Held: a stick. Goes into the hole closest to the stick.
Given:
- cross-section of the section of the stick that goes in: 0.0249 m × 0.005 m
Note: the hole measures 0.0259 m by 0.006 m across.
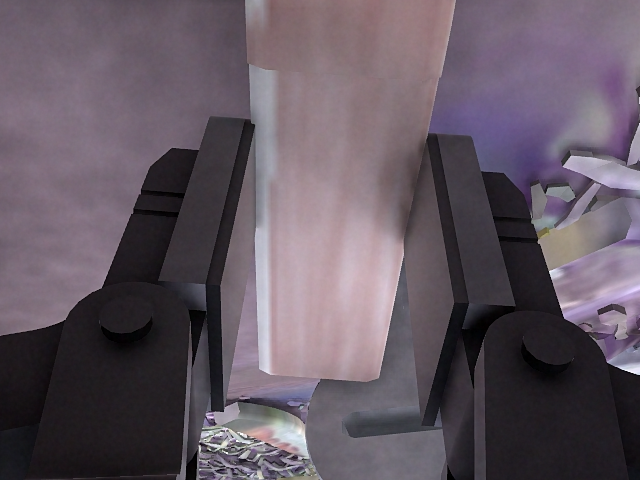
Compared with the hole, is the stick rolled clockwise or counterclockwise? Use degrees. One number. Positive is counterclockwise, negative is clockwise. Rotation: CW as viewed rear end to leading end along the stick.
-4
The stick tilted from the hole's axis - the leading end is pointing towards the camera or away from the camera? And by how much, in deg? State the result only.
0°
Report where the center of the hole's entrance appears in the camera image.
(399, 420)
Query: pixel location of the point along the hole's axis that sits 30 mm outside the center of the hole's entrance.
(379, 358)
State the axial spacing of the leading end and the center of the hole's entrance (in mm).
17.4
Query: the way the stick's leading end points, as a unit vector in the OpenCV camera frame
[-0.05, 0.66, 0.75]
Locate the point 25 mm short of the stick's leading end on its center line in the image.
(325, 295)
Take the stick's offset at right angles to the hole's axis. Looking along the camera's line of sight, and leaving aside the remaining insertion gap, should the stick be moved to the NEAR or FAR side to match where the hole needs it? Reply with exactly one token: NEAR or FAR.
NEAR
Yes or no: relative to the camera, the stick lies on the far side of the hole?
Yes
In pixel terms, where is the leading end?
(319, 367)
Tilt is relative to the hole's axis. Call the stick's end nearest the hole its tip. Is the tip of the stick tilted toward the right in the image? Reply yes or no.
no
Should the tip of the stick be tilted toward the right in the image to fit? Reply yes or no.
yes
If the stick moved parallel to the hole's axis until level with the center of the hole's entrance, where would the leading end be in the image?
(335, 401)
